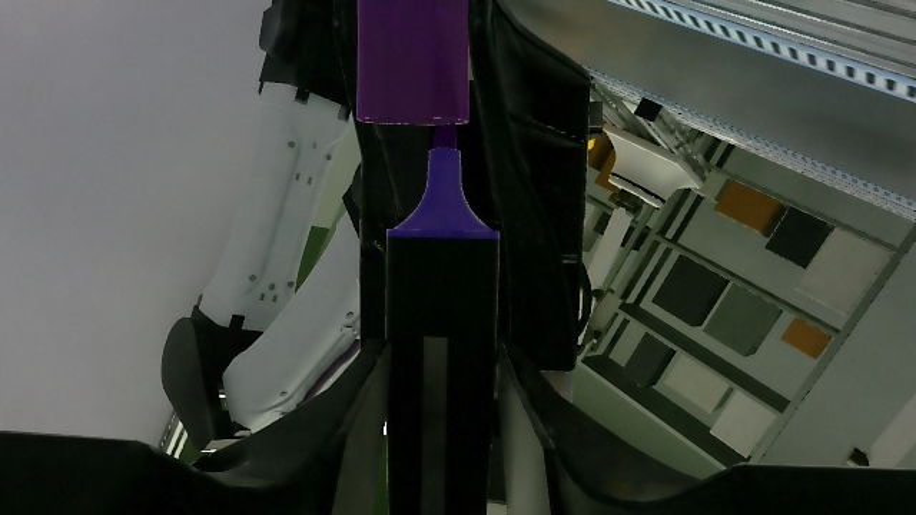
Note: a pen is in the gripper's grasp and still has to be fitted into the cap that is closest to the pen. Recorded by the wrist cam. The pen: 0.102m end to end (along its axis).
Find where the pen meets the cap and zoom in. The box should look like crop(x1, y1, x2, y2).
crop(260, 70, 560, 370)
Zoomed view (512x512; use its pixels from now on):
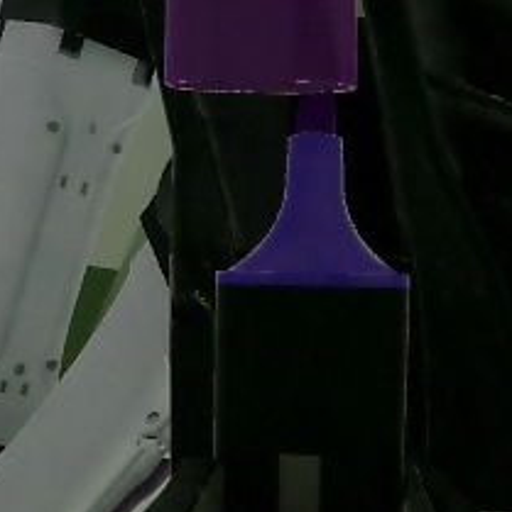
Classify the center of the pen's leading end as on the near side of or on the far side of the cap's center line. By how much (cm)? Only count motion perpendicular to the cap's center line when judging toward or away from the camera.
Unclear from this view: somewhere between 0.8 cm to the near side and 0.6 cm to the far side. A closer look or another angle would help.
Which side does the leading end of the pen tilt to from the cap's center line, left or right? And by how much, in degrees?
Right, 1 degree
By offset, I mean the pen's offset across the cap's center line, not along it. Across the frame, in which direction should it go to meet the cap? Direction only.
left
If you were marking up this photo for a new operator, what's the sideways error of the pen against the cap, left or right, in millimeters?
Right, 8 mm
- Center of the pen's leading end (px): [317, 90]
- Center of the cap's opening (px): [261, 87]
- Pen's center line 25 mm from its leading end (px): [313, 266]
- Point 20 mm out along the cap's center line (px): [259, 228]
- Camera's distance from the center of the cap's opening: 14.9 cm
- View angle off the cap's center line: 84 degrees
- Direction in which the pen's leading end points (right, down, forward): [0.02, -1.00, -0.04]
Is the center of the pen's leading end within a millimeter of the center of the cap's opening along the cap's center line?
Yes
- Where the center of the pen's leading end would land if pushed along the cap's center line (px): [317, 88]
